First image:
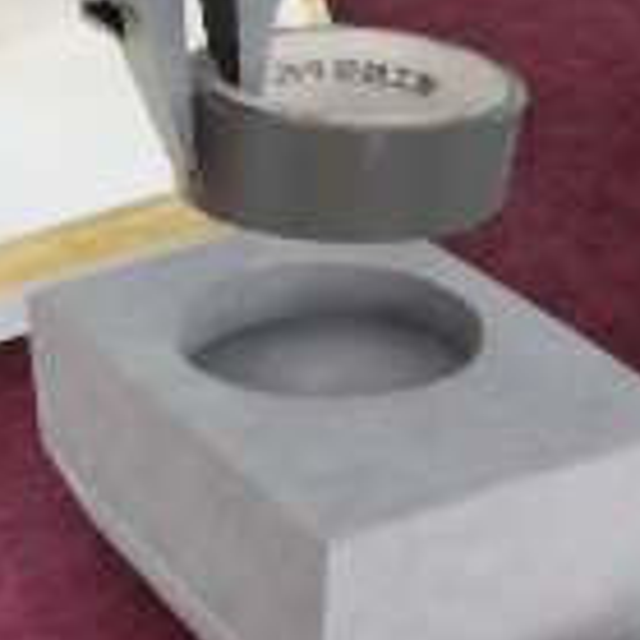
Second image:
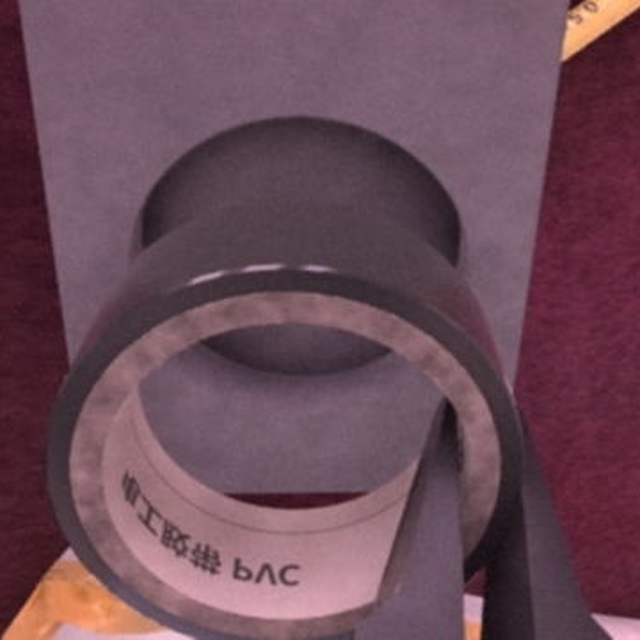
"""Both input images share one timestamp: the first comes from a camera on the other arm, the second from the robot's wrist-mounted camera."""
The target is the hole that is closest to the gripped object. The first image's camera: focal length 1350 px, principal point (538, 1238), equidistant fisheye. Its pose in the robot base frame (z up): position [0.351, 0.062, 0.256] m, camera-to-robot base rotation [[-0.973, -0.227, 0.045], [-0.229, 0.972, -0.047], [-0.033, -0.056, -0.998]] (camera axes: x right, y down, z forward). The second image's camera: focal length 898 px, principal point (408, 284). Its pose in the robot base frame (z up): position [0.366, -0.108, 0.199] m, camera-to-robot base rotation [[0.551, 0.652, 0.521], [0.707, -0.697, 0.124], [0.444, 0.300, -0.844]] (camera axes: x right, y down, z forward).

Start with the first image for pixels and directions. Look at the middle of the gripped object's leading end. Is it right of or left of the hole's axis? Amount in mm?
0.1 mm left
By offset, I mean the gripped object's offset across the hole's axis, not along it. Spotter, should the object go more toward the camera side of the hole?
Yes
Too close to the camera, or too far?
Too far.
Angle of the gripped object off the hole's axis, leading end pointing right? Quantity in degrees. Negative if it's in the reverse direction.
-2
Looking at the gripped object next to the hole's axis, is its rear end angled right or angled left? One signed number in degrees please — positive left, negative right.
-2
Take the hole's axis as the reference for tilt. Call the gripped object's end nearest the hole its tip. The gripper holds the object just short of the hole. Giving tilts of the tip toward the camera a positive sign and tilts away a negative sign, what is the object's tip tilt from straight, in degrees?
-2°
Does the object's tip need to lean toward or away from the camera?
It needs to lean toward the camera.
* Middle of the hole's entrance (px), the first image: (328, 323)
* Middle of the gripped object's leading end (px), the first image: (338, 178)
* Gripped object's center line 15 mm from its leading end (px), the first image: (347, 103)
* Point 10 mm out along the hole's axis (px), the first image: (331, 278)
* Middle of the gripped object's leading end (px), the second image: (296, 387)
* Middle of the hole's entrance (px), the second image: (302, 279)
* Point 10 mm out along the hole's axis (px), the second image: (301, 309)
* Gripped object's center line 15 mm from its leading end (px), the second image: (292, 450)
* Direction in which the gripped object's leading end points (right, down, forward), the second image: [-0.08, -0.43, 0.90]
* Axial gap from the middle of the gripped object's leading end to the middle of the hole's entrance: 30.6 mm
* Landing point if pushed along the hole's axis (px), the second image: (300, 282)
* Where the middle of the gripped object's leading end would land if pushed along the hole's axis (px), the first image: (327, 322)
